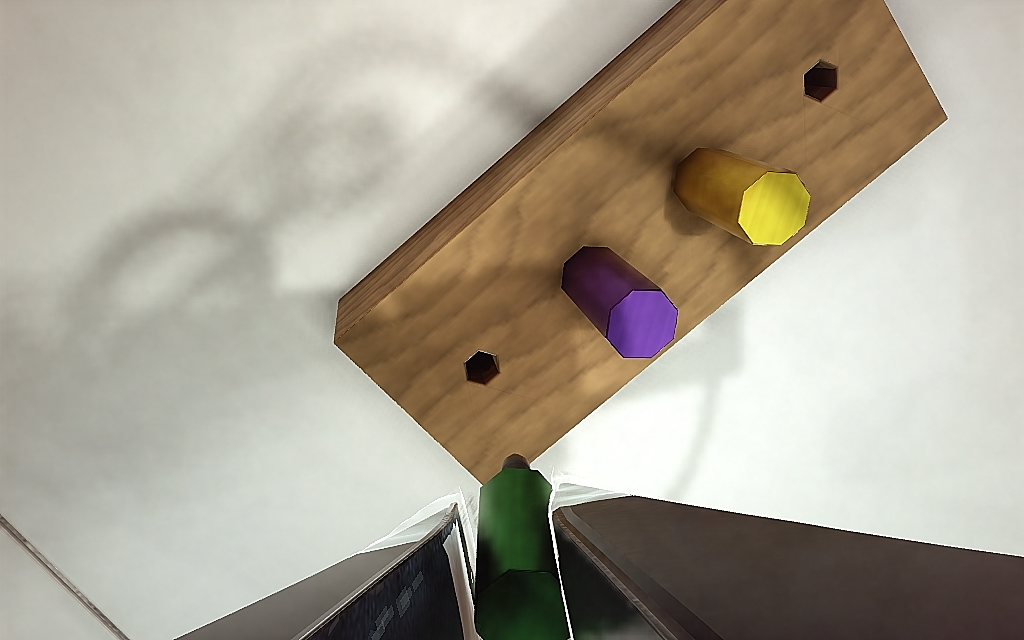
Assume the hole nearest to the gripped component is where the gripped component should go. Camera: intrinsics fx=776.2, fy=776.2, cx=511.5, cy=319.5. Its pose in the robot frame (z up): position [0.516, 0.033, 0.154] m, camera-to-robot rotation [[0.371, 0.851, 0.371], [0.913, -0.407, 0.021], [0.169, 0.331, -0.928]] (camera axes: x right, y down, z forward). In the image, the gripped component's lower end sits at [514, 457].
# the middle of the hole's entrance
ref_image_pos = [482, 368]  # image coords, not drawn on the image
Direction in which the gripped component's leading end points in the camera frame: [-0.02, -0.23, 0.97]
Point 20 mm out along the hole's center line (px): [499, 417]
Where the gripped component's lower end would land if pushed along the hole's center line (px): [495, 400]
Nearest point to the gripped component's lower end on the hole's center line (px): [500, 421]
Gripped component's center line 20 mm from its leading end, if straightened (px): [540, 530]
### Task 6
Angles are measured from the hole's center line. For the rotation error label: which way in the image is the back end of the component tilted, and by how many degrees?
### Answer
Left, 6.2°
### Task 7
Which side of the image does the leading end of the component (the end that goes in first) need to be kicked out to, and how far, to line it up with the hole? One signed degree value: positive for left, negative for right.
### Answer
6.2°
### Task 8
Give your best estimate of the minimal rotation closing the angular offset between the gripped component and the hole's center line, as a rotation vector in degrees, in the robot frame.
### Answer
[-5, 9, 0]
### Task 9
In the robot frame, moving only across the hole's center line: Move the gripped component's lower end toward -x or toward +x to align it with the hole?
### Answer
-x
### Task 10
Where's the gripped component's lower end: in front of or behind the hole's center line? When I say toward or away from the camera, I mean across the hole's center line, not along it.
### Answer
Behind
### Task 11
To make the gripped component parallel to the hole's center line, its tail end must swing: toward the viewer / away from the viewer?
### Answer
Away
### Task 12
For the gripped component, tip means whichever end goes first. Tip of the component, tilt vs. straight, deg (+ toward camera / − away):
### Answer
-8.4°
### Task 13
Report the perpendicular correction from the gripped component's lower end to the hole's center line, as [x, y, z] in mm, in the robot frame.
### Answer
[-7.0, 0.4, 0.0]
